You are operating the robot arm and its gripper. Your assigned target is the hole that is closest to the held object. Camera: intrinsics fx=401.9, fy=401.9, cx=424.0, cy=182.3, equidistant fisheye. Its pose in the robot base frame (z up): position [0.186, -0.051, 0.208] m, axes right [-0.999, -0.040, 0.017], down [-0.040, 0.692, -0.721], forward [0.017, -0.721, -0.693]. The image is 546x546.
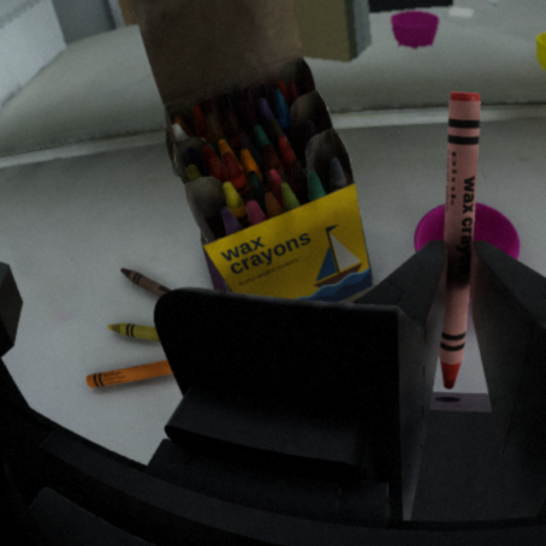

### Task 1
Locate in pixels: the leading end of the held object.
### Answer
[448, 386]
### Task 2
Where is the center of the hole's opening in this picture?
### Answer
[447, 399]
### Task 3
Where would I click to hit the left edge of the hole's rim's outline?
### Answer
[434, 398]
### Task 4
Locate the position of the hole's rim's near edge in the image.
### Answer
[447, 402]
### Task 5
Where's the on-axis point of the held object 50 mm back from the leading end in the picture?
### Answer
[458, 250]
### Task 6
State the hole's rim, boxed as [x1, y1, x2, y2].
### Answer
[434, 396, 460, 402]
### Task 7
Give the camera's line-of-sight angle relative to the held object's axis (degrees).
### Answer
47.1 degrees
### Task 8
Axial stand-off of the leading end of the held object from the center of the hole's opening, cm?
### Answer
0.62 cm
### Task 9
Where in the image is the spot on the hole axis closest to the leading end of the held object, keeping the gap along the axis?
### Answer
[448, 382]
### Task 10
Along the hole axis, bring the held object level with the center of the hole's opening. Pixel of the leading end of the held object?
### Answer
[447, 404]
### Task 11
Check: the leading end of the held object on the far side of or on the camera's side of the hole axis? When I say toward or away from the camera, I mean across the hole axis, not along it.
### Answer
Camera's side
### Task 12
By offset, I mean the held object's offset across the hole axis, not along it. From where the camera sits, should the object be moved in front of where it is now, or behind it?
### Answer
behind
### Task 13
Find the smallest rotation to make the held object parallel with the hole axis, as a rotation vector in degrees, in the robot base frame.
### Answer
[33, 0, -1]
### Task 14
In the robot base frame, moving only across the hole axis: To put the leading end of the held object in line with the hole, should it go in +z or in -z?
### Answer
-z
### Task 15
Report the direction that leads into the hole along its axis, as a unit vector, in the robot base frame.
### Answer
[0.00, 0.89, -0.46]
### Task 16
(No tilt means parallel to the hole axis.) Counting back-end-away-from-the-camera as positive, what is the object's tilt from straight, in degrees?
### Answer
-32.8 degrees
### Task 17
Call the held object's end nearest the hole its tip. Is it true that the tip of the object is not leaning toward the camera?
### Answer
Yes
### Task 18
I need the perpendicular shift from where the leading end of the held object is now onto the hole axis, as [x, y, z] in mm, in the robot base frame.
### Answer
[-0.3, -3.9, -7.5]
